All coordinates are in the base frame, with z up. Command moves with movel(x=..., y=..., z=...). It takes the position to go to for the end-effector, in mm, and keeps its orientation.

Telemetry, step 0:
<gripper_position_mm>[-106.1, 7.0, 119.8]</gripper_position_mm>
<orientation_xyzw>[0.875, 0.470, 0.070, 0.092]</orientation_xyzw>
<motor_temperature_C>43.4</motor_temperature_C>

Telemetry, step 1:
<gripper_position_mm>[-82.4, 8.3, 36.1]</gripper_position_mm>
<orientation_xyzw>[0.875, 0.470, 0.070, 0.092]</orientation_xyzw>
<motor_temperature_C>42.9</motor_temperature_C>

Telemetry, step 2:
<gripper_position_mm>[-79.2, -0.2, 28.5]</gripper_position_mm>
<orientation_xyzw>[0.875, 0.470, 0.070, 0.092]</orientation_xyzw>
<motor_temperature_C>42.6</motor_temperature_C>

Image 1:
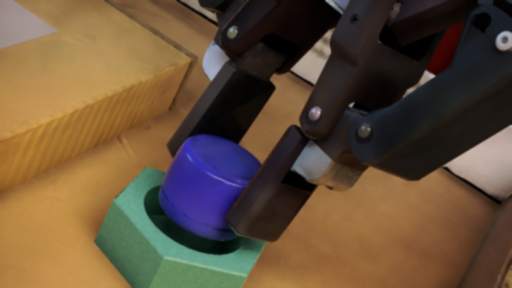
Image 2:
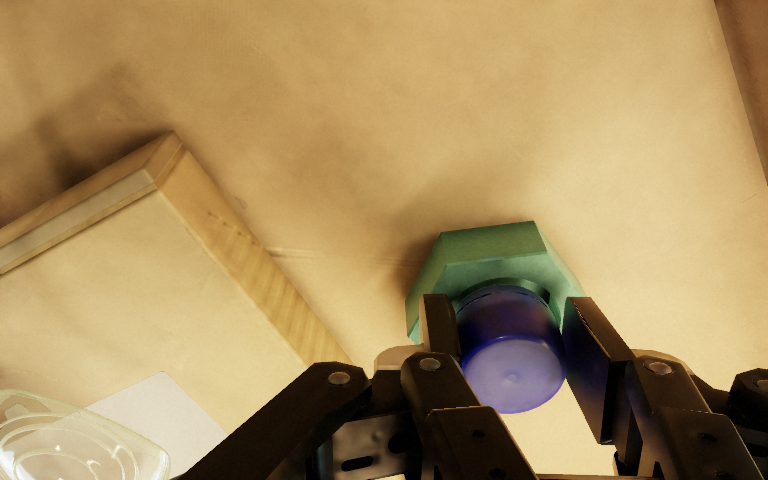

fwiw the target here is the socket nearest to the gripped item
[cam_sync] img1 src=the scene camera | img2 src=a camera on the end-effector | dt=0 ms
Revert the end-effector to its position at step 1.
movel(x=-82.4, y=8.3, z=36.1)
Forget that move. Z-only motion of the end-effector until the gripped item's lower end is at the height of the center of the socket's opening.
movel(x=-79.2, y=-0.2, z=26.7)
